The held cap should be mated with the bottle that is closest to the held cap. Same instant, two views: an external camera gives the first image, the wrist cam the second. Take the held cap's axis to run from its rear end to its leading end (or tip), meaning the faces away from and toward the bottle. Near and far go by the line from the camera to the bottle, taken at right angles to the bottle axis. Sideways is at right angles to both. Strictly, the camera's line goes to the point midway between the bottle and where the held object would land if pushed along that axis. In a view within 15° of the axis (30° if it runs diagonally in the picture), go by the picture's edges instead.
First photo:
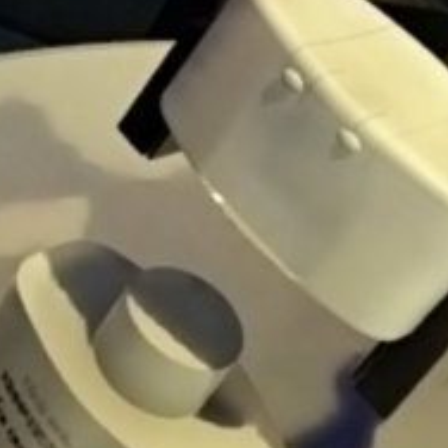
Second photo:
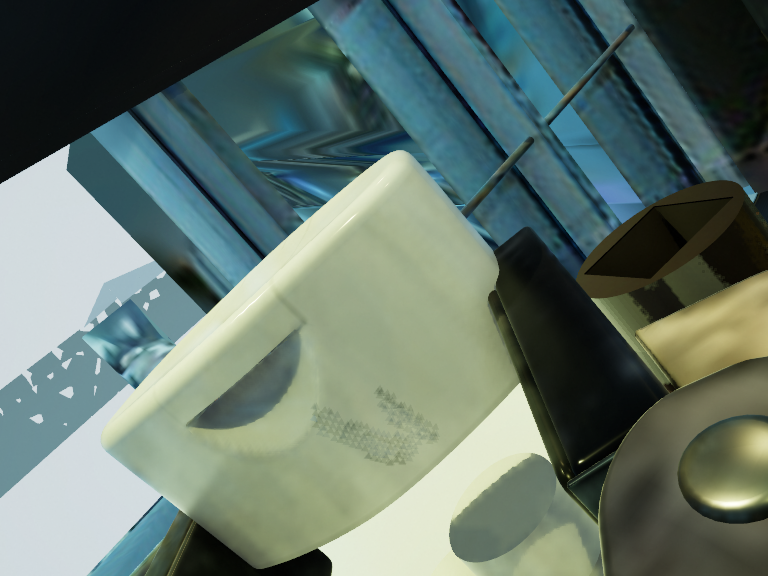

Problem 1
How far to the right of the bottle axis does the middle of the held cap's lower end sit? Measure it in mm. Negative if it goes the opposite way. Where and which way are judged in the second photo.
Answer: -3.6
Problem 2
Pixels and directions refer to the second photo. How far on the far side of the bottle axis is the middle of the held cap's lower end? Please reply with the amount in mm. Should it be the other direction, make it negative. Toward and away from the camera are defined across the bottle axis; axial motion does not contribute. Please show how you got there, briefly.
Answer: The second photo: leading end at [386, 423], bottle at [498, 502]
The first photo: leading end at [296, 202], bottle at [186, 316]
Let g be the gap along the axis, d the offset away from the second photo's camera, and s the offset to the right in the second photo
s ≈ -3.6 mm
In the second photo it looks 15.2 mm out along the axis: 0.84 g + 0.54 d + 0.01 s = 15.2
In the first photo it looks 20.5 mm out along the axis: 0.78 g - 0.63 d - 0.04 s = 20.5
Solving: g = 21.7 mm, d = -5.5 mm
Answer: -5.5
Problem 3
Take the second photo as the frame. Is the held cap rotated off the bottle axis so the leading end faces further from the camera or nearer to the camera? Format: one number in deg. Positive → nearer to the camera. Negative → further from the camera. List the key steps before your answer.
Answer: If it were straight, the held cap would be seen about 70° from end-on
It's seen about 67° from end-on
Its rear end leans 70 - 67 = 3° nearer to the camera, so its leading end points further from the camera
Answer: -3
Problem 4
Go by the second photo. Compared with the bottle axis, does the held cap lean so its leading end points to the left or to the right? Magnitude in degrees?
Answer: 3° right
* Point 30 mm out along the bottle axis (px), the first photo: [294, 164]
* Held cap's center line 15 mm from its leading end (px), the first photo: [359, 124]
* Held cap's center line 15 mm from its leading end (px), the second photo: [298, 339]
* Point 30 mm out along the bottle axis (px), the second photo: [354, 346]
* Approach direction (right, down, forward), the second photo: [0.65, 0.74, 0.17]
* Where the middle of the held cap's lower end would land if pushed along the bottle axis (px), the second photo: [497, 541]
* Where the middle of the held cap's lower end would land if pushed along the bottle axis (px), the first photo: [220, 307]
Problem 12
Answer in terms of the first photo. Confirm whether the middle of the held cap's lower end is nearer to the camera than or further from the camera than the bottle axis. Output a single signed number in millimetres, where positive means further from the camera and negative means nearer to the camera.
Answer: 5.9
